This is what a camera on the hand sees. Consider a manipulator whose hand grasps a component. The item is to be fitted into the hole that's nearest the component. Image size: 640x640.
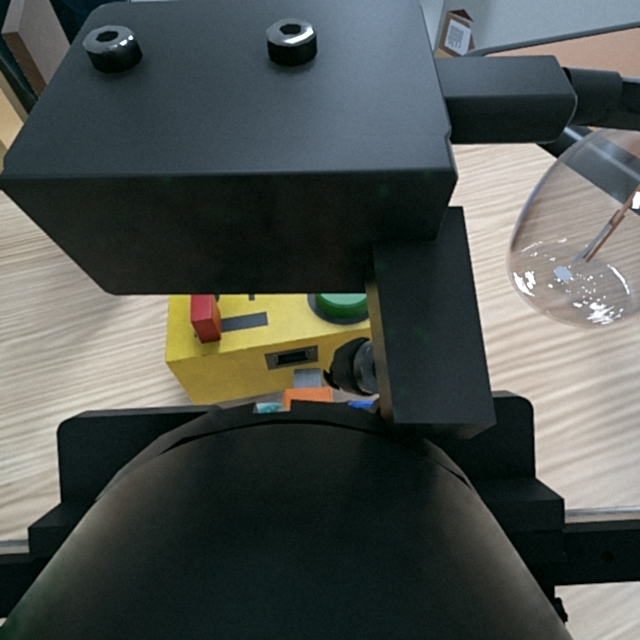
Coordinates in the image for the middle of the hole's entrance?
[292, 357]
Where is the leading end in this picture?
[307, 371]
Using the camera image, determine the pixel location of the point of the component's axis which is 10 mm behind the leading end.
[307, 387]
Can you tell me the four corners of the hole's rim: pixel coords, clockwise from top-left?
[275, 356], [307, 350], [308, 359], [277, 364]
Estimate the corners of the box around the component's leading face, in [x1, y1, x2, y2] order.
[293, 366, 321, 376]
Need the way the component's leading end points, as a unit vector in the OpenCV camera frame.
[-0.04, -0.57, 0.82]
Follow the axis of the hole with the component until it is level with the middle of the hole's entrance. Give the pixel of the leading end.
[305, 360]
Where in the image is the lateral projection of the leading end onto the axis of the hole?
[294, 369]
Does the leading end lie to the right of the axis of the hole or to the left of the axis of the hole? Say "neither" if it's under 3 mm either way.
Right
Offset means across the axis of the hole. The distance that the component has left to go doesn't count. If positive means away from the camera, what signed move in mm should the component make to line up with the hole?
-4.5 mm
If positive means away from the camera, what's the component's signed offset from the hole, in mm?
+4.5 mm
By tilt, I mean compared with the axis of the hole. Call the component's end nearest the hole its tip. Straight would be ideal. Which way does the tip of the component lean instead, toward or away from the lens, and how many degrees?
Away from the lens, 19°
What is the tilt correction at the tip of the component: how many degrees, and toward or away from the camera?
19° toward the camera
